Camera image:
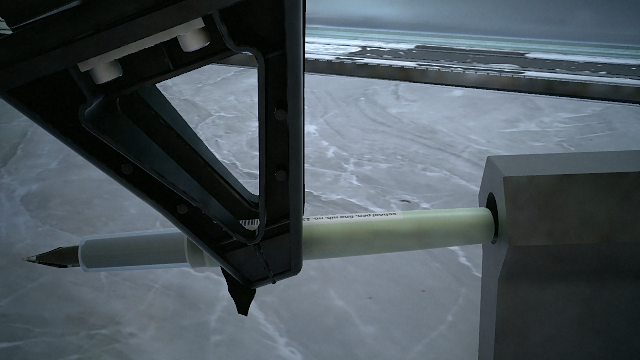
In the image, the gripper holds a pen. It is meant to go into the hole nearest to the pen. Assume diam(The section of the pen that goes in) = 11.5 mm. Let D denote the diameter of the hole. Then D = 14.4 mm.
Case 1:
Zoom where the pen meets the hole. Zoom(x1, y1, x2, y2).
zoom(350, 120, 550, 320)
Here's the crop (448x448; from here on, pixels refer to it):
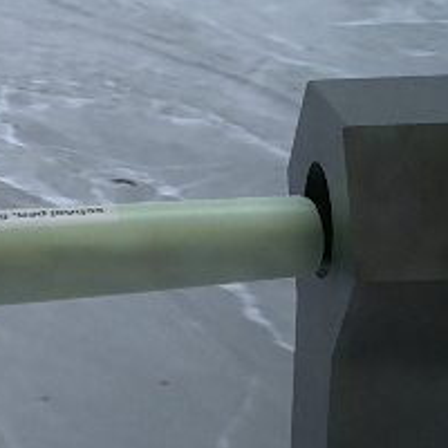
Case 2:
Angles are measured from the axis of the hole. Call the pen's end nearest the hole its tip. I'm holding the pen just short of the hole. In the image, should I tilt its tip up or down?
Down
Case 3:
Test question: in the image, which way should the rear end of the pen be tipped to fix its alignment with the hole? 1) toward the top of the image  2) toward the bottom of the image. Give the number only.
1
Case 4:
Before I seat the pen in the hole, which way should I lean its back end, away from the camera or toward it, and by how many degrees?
Away from the camera, by 2 degrees.
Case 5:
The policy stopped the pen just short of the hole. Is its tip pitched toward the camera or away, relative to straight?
Its tip is pitched away from the camera.
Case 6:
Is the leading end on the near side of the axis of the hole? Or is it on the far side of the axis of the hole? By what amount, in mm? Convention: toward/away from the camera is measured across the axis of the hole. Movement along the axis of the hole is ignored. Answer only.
Near side, 1.2 mm
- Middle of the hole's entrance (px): [317, 220]
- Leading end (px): [316, 234]
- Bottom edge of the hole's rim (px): [321, 279]
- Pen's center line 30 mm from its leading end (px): [69, 252]
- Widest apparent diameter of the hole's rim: 118 px
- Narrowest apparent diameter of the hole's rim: 28 px
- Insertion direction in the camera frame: [1.00, -0.04, -0.03]
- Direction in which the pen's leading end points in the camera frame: [1.00, -0.07, 0.01]
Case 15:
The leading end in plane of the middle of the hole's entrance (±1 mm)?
Yes
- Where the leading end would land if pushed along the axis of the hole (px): [321, 234]
